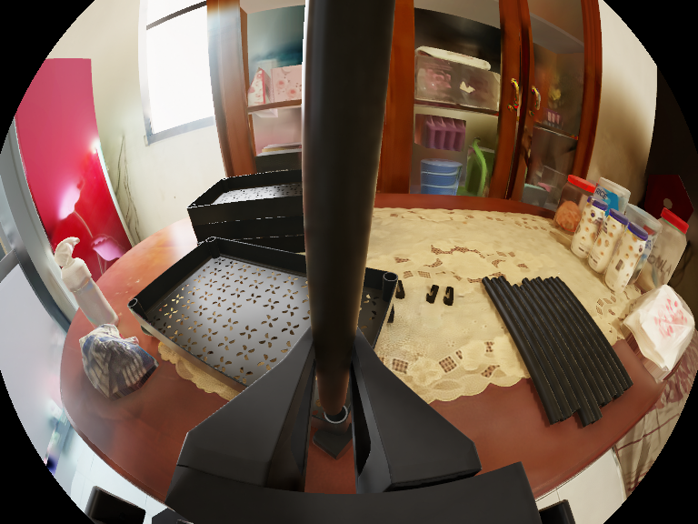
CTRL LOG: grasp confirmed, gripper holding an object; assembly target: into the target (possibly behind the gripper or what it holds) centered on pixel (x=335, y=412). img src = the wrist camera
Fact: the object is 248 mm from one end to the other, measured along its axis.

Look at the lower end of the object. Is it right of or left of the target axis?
left
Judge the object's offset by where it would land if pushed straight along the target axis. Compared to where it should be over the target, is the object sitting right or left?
left
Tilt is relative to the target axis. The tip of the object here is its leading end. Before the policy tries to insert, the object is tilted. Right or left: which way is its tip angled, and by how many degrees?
Left, 3 degrees
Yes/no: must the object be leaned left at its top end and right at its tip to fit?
yes
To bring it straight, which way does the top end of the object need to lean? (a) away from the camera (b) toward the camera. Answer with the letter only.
a
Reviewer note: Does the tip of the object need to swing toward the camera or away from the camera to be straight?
The tip needs to swing 6° toward the camera.
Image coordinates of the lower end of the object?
(332, 406)
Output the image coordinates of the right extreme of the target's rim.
(345, 411)
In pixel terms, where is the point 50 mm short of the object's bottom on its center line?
(332, 380)
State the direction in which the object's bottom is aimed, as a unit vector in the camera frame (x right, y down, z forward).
[-0.06, 0.76, 0.64]
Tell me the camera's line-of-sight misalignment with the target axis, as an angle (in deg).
21°
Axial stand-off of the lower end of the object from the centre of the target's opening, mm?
8.4 mm
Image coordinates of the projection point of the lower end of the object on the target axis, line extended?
(335, 408)
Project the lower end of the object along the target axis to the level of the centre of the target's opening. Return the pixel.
(333, 410)
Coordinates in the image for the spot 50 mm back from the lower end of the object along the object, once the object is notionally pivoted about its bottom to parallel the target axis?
(326, 372)
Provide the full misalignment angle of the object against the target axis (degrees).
7°
